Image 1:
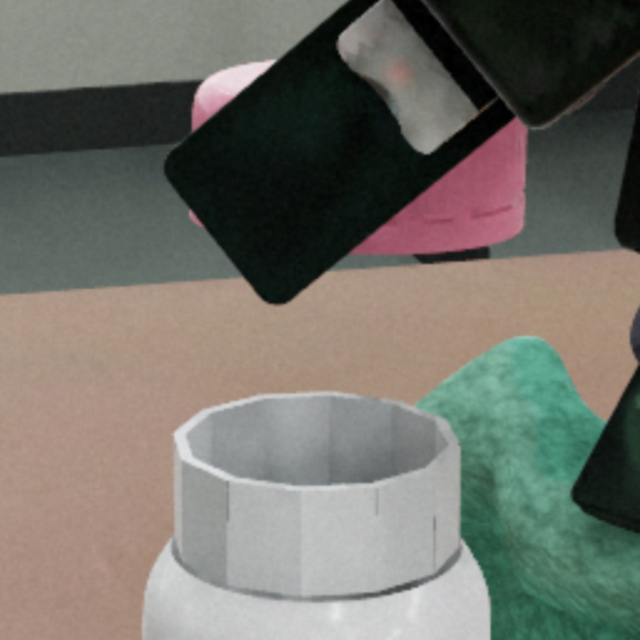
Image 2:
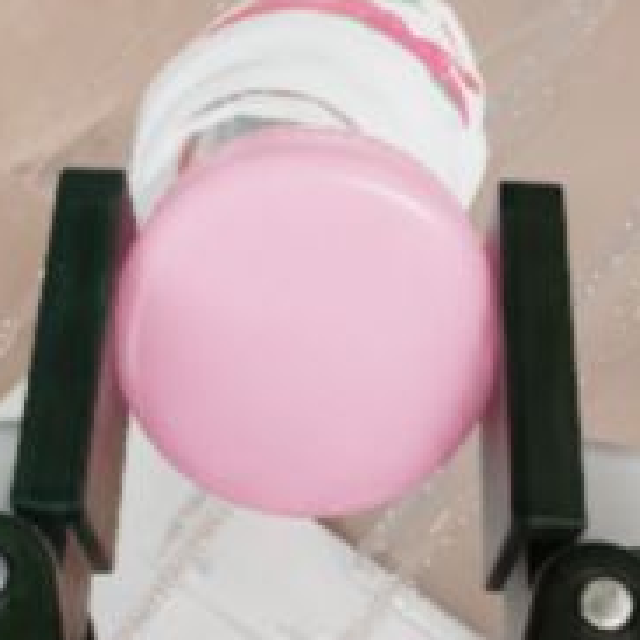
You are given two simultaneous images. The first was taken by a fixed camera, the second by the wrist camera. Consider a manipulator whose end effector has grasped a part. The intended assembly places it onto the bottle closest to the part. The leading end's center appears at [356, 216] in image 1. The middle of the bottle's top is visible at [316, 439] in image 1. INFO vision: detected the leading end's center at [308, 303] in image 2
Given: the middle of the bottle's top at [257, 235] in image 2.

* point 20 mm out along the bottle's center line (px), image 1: [316, 280]
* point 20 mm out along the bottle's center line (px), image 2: [234, 268]
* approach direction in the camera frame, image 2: [0.11, -0.24, 0.96]
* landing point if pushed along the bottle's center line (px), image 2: [327, 255]
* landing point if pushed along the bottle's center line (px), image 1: [355, 415]
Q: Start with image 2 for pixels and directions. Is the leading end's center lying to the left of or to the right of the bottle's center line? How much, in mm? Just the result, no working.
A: right, 9.2 mm
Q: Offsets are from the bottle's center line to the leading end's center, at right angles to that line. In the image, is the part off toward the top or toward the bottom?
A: Bottom
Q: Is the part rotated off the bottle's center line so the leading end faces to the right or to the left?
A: left
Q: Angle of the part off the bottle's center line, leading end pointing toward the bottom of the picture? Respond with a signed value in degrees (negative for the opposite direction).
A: -1
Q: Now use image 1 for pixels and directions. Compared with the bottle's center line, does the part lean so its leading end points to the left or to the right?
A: left
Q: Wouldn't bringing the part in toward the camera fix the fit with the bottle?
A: Yes
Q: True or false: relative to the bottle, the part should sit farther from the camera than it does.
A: False
